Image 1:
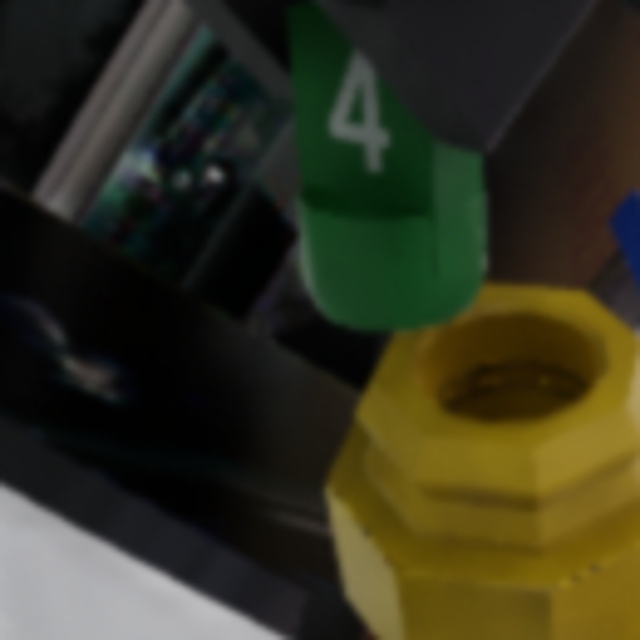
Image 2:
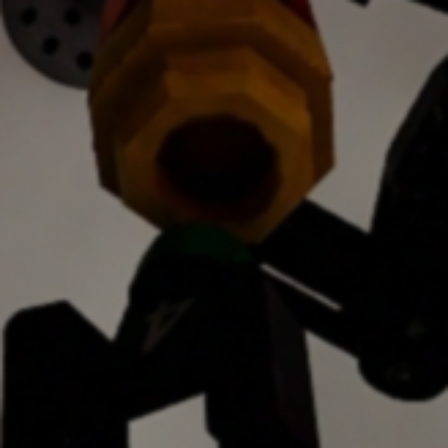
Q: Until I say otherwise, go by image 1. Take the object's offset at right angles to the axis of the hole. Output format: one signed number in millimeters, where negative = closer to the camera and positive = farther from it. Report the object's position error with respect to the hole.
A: -2
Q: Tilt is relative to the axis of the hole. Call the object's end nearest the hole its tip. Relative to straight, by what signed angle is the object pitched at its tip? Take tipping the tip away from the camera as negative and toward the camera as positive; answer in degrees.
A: +10.5°
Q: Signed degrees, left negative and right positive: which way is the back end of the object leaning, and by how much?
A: +2.7°
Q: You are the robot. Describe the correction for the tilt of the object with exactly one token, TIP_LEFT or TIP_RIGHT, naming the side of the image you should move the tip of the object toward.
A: TIP_RIGHT
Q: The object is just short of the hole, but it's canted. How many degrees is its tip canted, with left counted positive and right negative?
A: +2.7°
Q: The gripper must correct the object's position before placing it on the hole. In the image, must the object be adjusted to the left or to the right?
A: To the right
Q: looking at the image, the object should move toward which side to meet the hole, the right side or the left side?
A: the right side
